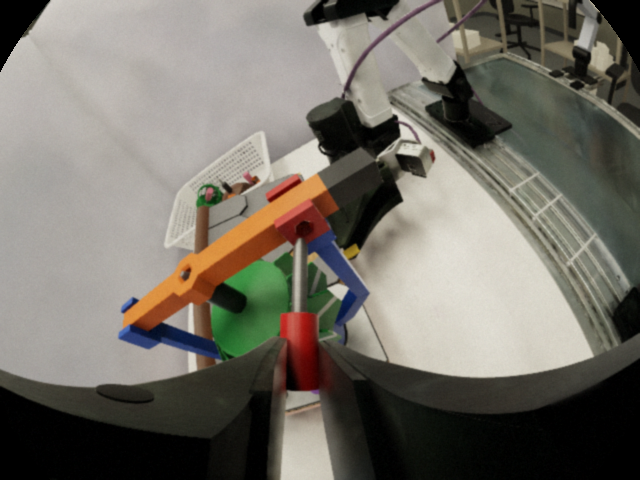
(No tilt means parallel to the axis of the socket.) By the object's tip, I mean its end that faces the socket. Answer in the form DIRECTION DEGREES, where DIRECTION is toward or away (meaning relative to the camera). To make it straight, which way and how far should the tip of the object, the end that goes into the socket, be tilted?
away 13

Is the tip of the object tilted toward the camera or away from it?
toward

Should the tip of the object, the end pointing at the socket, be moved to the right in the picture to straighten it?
No

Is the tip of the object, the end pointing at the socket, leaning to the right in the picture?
Yes

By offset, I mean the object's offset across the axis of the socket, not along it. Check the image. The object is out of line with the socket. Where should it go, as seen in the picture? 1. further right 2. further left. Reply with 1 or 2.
1

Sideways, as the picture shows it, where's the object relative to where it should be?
Too far left

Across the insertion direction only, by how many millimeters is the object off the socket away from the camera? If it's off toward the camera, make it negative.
+2 mm

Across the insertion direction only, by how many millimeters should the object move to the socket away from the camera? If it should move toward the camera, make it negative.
-2 mm
